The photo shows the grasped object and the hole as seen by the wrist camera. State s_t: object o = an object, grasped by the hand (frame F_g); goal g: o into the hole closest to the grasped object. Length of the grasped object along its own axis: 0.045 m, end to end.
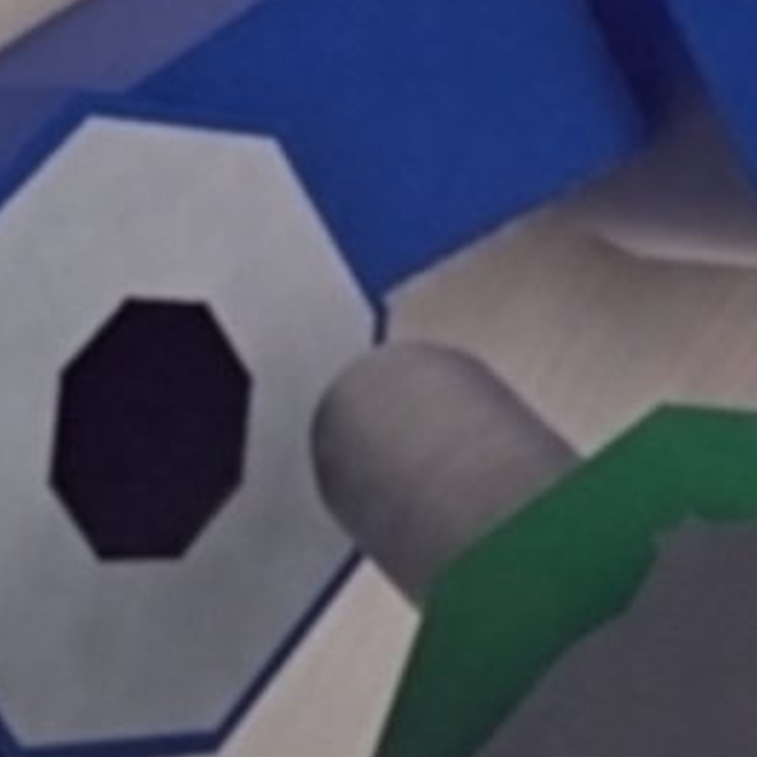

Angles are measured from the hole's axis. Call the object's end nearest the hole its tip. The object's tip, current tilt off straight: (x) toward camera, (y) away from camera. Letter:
y
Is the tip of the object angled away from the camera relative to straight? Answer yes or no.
yes
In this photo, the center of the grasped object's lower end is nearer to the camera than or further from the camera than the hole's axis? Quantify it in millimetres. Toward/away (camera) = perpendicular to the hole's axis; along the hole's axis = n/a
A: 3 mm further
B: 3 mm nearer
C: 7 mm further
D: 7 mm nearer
C
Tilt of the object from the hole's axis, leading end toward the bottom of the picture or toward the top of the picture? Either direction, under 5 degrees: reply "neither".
Up
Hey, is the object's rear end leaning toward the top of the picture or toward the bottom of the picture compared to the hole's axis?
Down
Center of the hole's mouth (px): (153, 429)
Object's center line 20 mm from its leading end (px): (571, 607)
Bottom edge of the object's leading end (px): (352, 503)
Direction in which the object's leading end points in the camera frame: [-0.52, -0.33, 0.79]
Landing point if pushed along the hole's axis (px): (250, 399)
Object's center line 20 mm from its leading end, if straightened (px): (675, 455)
